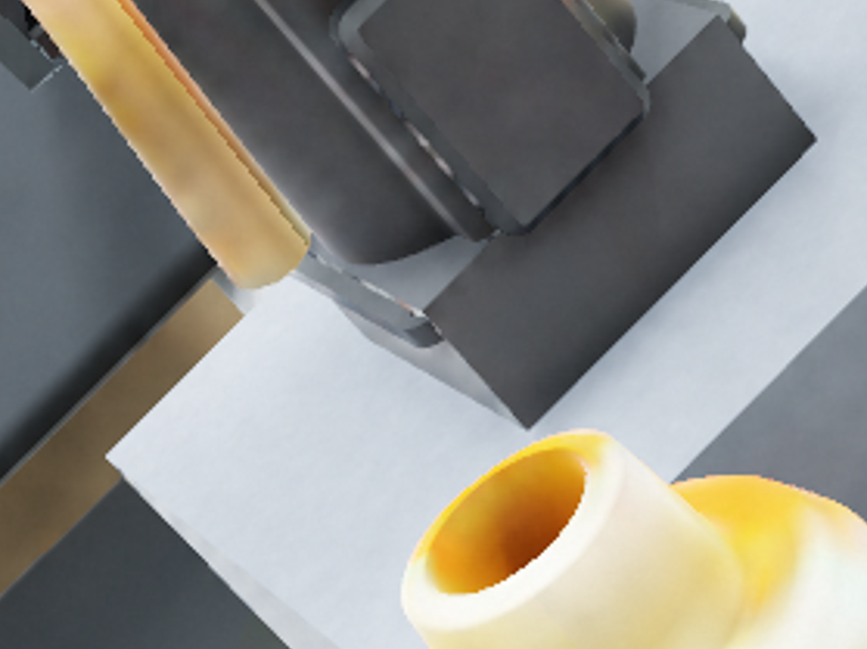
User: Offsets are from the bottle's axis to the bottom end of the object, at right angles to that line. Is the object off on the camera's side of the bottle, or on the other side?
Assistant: the other side

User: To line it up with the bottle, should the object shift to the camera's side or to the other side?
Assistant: the camera's side

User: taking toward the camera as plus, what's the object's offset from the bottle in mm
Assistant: -3 mm

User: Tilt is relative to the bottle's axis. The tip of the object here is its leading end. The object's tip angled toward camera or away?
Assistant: away

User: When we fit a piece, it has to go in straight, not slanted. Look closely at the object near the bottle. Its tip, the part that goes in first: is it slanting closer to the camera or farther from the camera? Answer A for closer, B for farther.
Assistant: B

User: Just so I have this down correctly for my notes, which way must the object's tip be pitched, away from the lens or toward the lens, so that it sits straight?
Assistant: Toward
